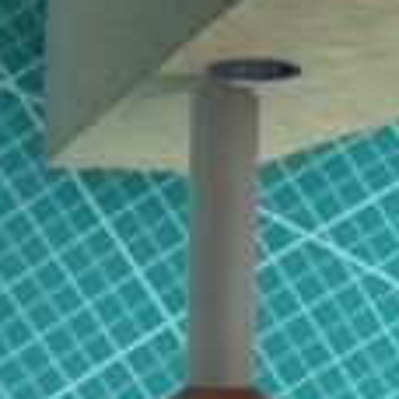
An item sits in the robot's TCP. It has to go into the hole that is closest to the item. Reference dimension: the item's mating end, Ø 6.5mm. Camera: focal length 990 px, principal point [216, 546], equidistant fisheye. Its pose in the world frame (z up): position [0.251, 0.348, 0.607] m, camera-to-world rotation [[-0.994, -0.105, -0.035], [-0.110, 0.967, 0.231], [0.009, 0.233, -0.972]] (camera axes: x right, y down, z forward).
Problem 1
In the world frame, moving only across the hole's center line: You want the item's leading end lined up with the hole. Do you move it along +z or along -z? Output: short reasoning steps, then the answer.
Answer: Move right ≈ 2.6 mm, along [-0.99, -0.10, 0.03]
Move to the far side ≈ -2.0 mm, along [-0.03, 0.00, -1.00]
z: 2.6 × 0.03 + -2.0 × -1.0 = 2.1 mm
=> +z
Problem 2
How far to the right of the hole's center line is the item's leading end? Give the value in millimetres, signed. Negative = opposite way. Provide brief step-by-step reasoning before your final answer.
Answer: Leading end at [225, 89], hole at [253, 70]
Gap along the axis ≈ 1.5 mm
Pushed straight in, it lands at [225, 74]
Its miss has a component of 28.2 px left
Scale that way ≈ 10.73 px/mm
Offset = 28.2 / 10.73 = 2.6 mm
=> -2.6
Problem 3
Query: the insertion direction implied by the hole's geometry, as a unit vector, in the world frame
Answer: [0.10, -1.00, 0.00]
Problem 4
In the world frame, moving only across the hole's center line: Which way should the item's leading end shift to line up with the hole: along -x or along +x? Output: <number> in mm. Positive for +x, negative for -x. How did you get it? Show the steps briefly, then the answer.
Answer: Move right ≈ 2.6 mm, along [-0.99, -0.10, 0.03]
Move to the far side ≈ -2.0 mm, along [-0.03, 0.00, -1.00]
x: 2.6 × -0.99 + -2.0 × -0.03 = -2.5 mm
=> -2.5
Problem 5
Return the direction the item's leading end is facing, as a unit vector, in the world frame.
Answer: [0.09, -0.99, 0.05]
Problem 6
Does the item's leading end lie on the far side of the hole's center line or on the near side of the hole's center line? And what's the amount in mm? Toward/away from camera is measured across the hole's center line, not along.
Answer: far side, 2.0 mm
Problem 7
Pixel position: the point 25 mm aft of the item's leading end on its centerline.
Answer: [220, 347]
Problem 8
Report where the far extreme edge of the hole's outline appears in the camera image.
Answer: [252, 81]
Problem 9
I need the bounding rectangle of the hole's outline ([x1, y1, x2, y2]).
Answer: [205, 58, 301, 81]
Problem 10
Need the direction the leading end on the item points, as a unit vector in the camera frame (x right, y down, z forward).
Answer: [0.02, -0.96, -0.28]
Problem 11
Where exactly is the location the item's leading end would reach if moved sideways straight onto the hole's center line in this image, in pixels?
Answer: [253, 85]
